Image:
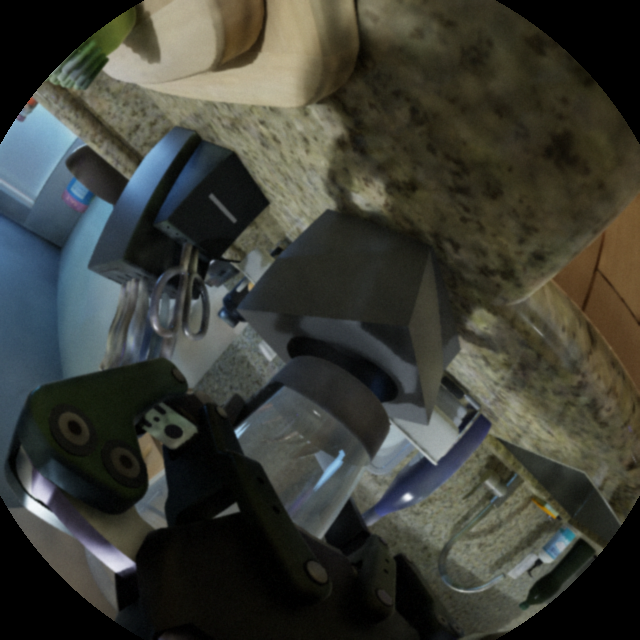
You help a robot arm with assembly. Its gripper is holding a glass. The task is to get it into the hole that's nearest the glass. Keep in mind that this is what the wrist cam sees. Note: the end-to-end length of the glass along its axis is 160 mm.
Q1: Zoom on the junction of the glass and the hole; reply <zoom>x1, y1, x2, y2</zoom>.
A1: <zoom>250, 290, 480, 520</zoom>
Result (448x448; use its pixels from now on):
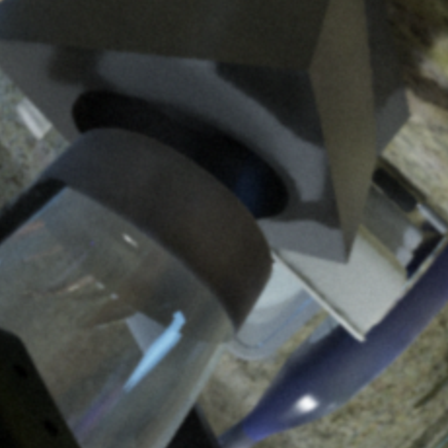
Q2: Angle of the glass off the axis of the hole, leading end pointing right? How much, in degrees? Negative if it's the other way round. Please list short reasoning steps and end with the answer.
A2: Leading end at [172, 211]
50 mm back along its center line: [69, 334]
If it were straight, that would be at [99, 354]
The difference has a component of 35.8 px left
At about 3.51 px/mm, that's 35.8 / 3.51 = 10.2 mm
Its rear end leans asin(10.2 / 50) = 12° that way, so its leading end points right
Final answer: 12
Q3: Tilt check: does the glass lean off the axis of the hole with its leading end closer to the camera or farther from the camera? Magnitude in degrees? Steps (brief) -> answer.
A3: If it were straight, the glass would be seen about 75° from end-on
It's seen about 67° from end-on
Its rear end leans 75 - 67 = 8° closer to the camera, so its leading end points farther from the camera
Final answer: 8° farther
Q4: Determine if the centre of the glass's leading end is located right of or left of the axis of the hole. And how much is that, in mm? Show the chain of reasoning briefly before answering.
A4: Leading end at [172, 211], hole at [175, 164]
Gap along the axis ≈ 16.6 mm
Pushed straight in, it lands at [193, 166]
Its miss has a component of 16.4 px right
Scale that way ≈ 3.01 px/mm
Offset = 16.4 / 3.01 = 5.4 mm
Final answer: 5.4 mm right
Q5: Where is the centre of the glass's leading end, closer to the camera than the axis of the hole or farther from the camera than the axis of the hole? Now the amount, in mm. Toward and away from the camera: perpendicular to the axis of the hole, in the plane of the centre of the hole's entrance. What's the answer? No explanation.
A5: 5.8 mm closer
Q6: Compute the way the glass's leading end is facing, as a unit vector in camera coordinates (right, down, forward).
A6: [0.60, -0.58, 0.55]
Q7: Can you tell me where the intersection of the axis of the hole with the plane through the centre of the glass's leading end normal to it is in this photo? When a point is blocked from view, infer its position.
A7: [155, 207]
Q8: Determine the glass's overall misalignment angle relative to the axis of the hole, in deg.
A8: 15
